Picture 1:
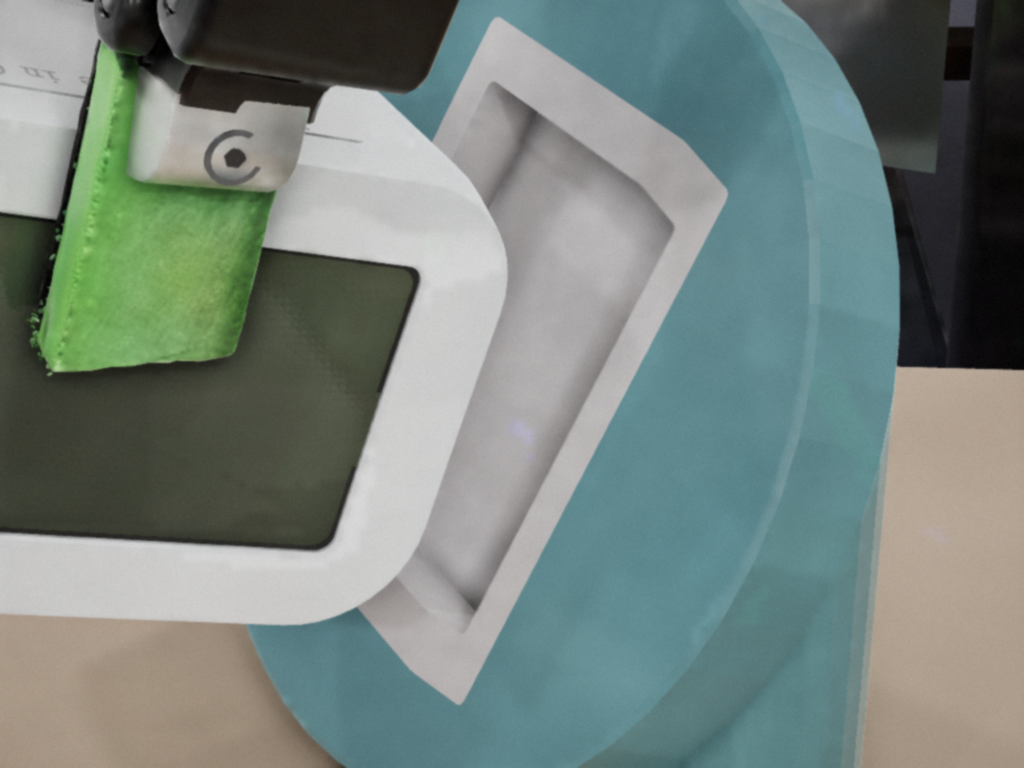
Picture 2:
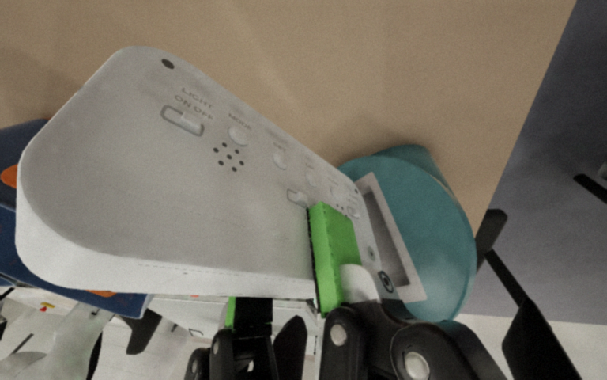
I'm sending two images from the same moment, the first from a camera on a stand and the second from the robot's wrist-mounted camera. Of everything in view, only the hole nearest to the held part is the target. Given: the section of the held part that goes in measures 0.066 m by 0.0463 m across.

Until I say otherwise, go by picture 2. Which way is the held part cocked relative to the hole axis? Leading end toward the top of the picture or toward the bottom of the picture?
down
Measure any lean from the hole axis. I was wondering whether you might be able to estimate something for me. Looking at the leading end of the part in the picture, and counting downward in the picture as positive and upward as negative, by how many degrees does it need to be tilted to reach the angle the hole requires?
-11°
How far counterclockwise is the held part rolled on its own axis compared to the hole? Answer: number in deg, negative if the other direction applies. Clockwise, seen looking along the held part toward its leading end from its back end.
-1
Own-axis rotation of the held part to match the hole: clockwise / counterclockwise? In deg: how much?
counterclockwise, 1°
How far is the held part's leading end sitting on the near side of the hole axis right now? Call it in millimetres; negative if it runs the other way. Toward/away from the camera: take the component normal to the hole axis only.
-2.1
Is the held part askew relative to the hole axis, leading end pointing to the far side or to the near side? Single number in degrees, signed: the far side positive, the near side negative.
4
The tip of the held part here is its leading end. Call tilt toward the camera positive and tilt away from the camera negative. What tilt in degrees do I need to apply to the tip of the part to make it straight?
+4°
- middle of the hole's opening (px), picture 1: (475, 352)
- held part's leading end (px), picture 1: (407, 346)
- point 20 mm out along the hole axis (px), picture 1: (369, 326)
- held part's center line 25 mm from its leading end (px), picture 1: (245, 328)
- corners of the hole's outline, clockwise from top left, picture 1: (491, 75), (681, 215), (459, 646), (300, 471)
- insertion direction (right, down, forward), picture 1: [0.74, 0.18, 0.65]
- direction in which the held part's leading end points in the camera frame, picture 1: [0.85, 0.09, 0.51]
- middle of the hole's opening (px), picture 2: (358, 241)
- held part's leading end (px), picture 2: (344, 240)
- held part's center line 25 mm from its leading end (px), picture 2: (321, 232)
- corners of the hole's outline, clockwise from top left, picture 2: (323, 211), (369, 184), (411, 286), (346, 298)
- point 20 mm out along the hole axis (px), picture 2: (341, 240)
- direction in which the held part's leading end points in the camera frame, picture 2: [0.69, 0.36, 0.63]
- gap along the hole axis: 13.8 mm
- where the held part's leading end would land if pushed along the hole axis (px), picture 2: (355, 240)
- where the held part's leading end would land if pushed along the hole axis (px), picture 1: (479, 364)
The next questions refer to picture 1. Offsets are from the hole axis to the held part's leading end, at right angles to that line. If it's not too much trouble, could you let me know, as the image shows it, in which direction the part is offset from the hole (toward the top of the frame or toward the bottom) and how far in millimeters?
Toward the bottom of the frame, 1.5 mm
